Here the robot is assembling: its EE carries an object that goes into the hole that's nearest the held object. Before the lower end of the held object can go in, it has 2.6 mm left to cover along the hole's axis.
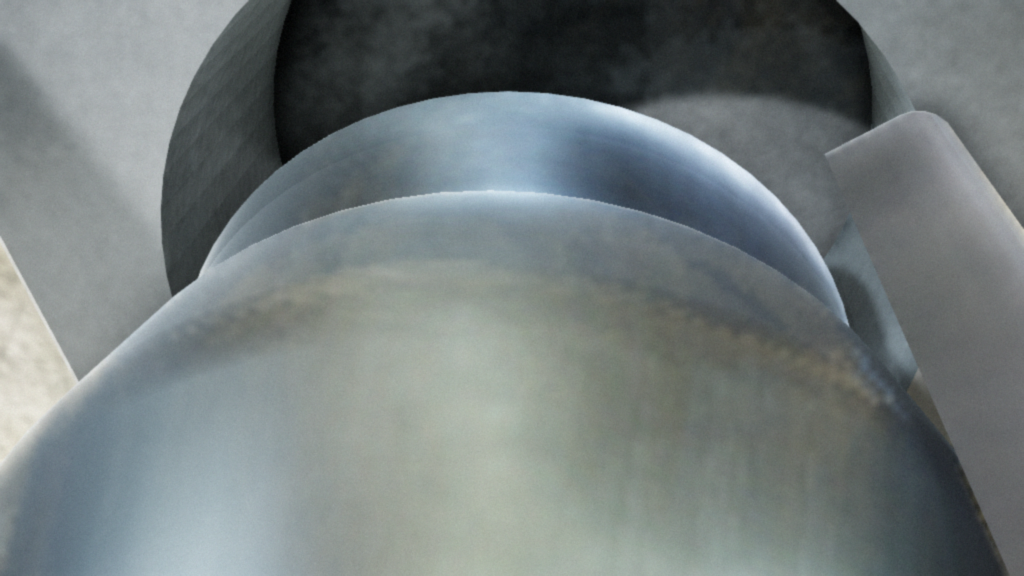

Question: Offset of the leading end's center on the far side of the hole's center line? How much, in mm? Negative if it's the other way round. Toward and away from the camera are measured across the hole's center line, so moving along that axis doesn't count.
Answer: 8.3

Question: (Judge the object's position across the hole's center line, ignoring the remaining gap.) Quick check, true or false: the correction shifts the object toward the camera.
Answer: True

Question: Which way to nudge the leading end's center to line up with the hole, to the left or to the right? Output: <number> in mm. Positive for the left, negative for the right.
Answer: -0.3

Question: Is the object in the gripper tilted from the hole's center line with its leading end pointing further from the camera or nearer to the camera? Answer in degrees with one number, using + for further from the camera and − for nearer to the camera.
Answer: 1

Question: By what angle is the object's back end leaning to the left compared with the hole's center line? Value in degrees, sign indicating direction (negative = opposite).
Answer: -3

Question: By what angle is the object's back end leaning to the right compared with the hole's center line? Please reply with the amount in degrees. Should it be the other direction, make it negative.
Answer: 3

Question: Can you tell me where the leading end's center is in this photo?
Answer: (514, 406)

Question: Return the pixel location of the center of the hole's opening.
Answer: (539, 288)

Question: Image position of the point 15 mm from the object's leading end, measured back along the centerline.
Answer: (503, 555)

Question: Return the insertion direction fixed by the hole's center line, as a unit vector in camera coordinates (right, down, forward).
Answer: [0.10, -0.50, 0.86]

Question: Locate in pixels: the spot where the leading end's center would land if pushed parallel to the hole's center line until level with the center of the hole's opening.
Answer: (518, 385)
